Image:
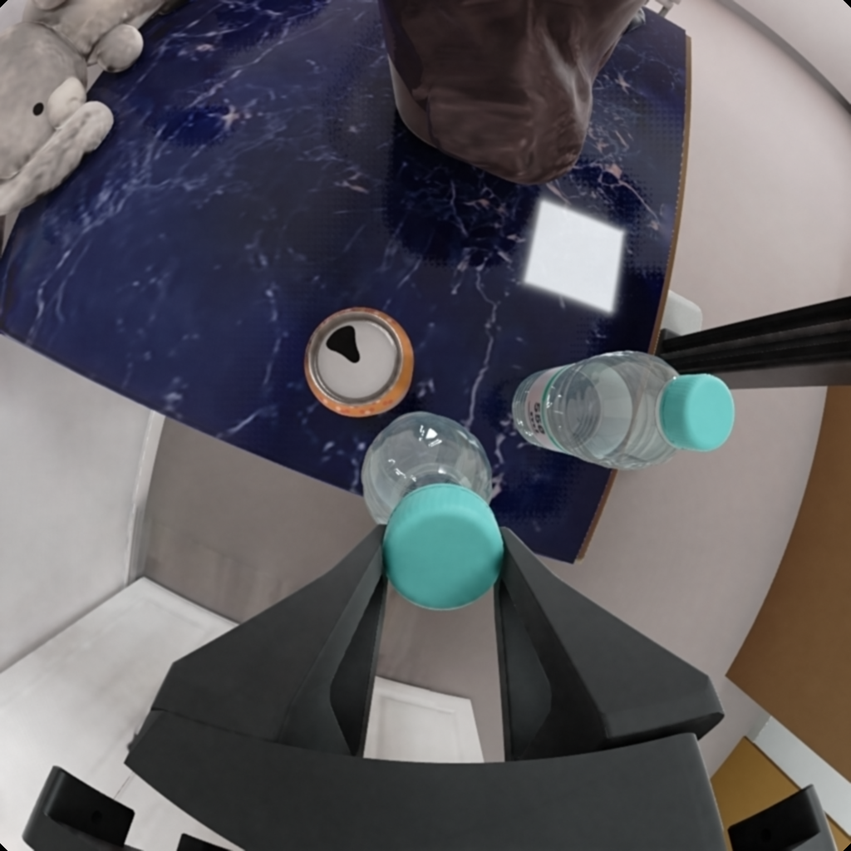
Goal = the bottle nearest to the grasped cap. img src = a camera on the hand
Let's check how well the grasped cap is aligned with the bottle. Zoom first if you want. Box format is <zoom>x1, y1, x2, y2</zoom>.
<zoom>340, 410, 550, 620</zoom>
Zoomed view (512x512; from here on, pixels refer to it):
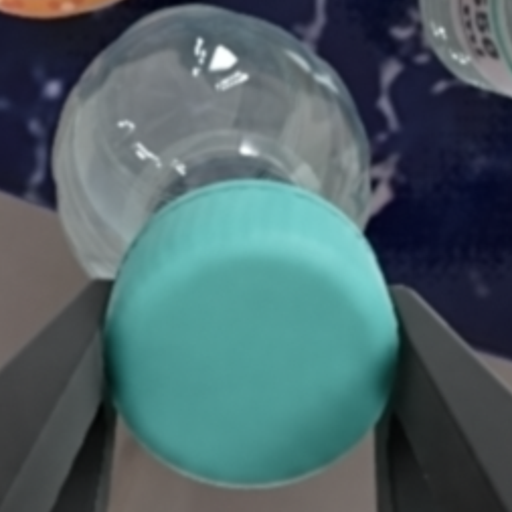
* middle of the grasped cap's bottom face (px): [248, 308]
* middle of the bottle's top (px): [227, 234]
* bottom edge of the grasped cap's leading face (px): [247, 426]
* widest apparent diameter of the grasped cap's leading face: 270 px
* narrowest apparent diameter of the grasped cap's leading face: 246 px
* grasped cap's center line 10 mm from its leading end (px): [250, 344]
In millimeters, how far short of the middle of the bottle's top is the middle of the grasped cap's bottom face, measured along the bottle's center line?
Unclear from nearly end-on: roughly 27 to 44 mm. A side view would settle it.
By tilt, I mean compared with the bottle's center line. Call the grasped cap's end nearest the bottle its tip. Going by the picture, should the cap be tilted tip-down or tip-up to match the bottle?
tip-down
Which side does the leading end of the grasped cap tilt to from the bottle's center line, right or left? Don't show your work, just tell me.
right
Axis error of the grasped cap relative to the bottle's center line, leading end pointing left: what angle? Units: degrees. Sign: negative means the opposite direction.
-4
